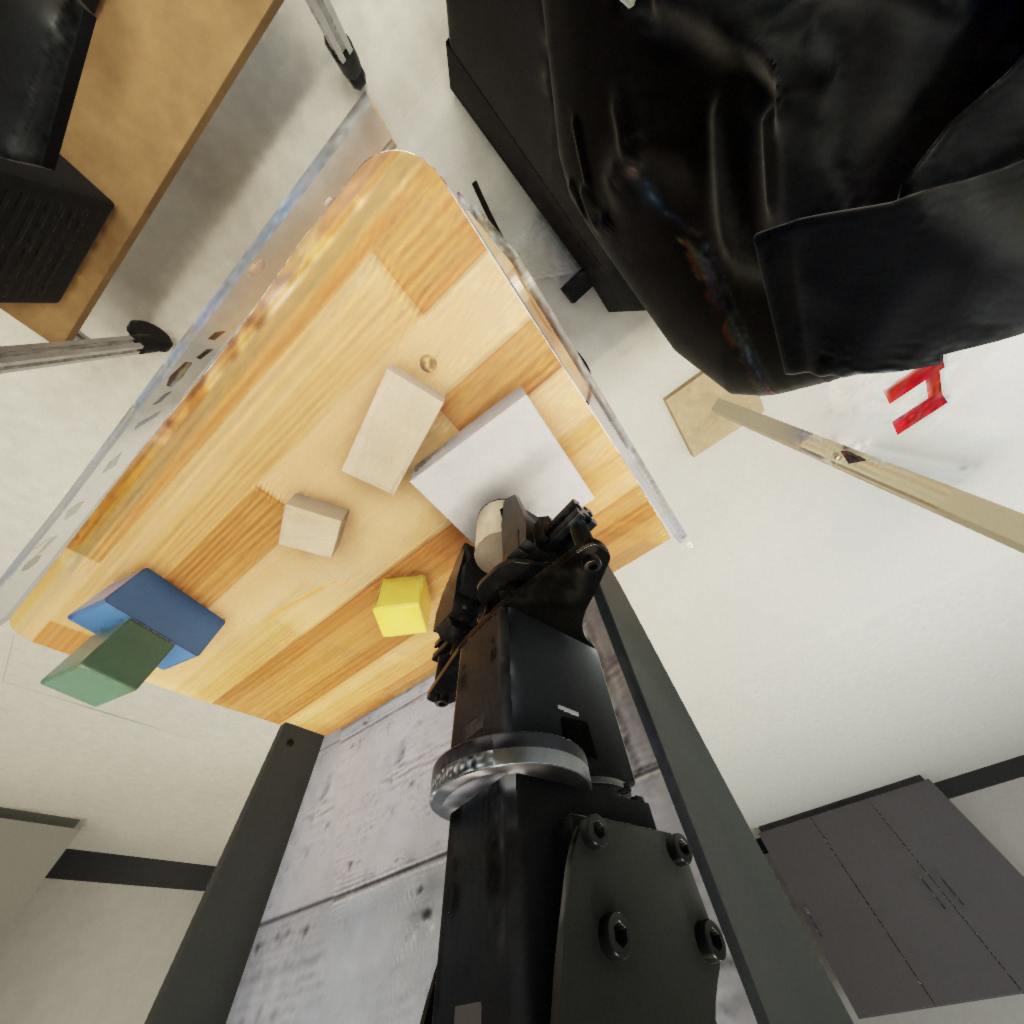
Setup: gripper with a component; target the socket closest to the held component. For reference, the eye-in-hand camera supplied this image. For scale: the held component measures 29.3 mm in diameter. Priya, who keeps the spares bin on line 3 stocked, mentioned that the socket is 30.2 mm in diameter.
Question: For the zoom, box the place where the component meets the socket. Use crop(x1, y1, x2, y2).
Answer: crop(450, 470, 550, 570)
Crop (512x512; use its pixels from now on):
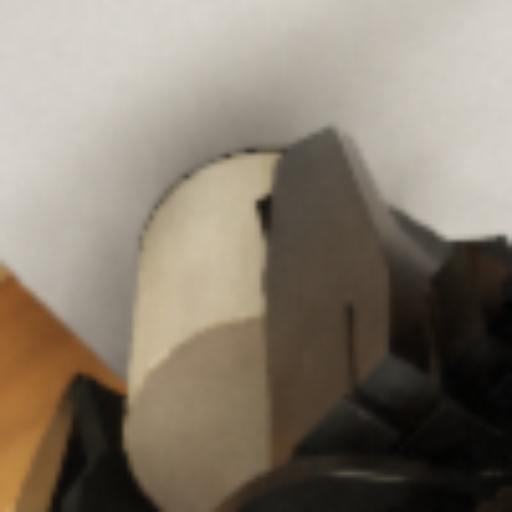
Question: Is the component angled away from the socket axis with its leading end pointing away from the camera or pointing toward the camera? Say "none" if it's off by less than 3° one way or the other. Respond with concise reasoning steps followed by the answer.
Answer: Leading end at (272, 265)
10 mm back along its center line: (274, 317)
If it were straight, that would be at (280, 317)
The difference has a component of 1.1 px toward the camera
At about 7.67 px/mm, that's 1.1 / 7.67 = 0.1 mm
Its rear end leans asin(0.1 / 10) = 1° that way, so its leading end points away from the camera
Answer: none
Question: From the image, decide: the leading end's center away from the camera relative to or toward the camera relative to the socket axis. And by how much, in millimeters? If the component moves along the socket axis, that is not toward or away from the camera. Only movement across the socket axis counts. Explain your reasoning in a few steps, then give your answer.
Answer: Leading end at (272, 265), socket at (269, 261)
Gap along the axis ≈ 5.6 mm
Pushed straight in, it lands at (268, 238)
Its miss has a component of 22.7 px toward the camera
Scale that way ≈ 7.3 px/mm
Offset = 22.7 / 7.3 = 3.1 mm
Answer: toward, 3.1 mm
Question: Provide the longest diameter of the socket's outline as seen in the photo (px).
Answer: 263 px
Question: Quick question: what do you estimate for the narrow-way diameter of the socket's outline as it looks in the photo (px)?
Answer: 217 px
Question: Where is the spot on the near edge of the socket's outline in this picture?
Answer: (252, 148)
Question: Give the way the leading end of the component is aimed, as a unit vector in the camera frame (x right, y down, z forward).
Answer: [-0.04, -0.52, 0.85]
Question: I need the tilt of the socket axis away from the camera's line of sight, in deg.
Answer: 34°
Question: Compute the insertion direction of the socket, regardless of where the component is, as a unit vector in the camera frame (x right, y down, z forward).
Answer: [-0.10, -0.53, 0.84]
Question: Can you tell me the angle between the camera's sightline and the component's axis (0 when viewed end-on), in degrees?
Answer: 33°
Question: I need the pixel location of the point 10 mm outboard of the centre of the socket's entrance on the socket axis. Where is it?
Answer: (276, 311)
